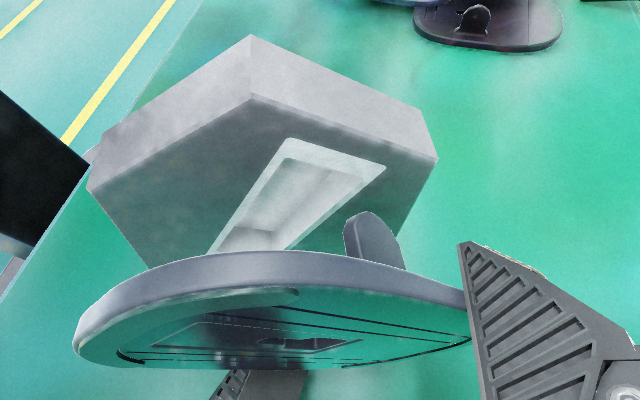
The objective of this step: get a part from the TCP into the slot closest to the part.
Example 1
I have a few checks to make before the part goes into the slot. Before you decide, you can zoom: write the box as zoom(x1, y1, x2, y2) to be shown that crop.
zoom(190, 100, 490, 400)
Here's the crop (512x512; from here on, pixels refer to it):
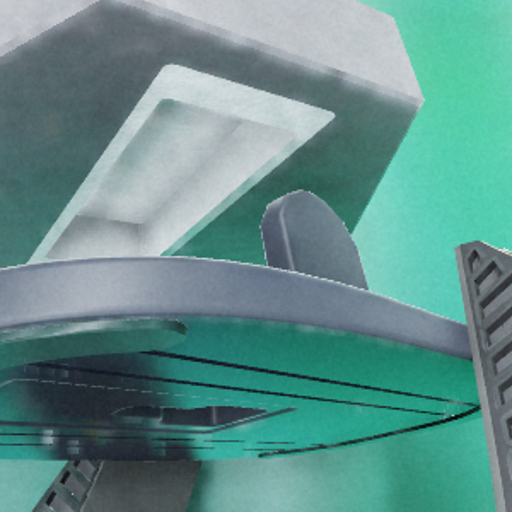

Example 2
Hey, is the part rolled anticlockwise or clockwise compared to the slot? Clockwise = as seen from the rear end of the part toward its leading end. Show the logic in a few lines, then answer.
Across its leading end, its midline runs from (167, 254) to (203, 266)
Matched to the slot, that would run from (163, 257) to (207, 263)
So it's rolled about 15° clockwise
Final answer: clockwise

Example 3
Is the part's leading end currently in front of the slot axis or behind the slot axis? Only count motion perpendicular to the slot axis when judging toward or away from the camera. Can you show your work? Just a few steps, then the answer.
Leading end at (185, 260), slot at (151, 205)
Gap along the axis ≈ 14.3 mm
Pushed straight in, it lands at (180, 197)
Its miss has a component of 6.4 px toward the viewer
Scale that way ≈ 2.17 px/mm
Offset = 6.4 / 2.17 = 2.9 mm
Final answer: in front

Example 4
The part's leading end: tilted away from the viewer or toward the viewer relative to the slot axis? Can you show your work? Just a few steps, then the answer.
Leading end at (185, 260)
20 mm back along its center line: (193, 363)
If it were straight, that would be at (194, 365)
The difference has a component of 1.5 px toward the viewer
At about 1.14 px/mm, that's 1.5 / 1.14 = 1.3 mm
Its rear end leans asin(1.3 / 20) = 4° that way, so its leading end points away from the viewer
Final answer: away

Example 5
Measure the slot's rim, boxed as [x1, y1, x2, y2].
[43, 96, 299, 268]

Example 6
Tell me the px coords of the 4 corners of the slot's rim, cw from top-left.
(163, 96), (299, 133), (144, 268), (43, 258)

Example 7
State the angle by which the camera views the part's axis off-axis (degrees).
65 deg

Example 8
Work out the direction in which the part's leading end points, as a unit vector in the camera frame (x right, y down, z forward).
[-0.11, -0.82, 0.56]

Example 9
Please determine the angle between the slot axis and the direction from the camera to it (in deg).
63 deg

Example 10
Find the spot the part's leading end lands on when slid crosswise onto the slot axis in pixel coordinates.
(154, 268)
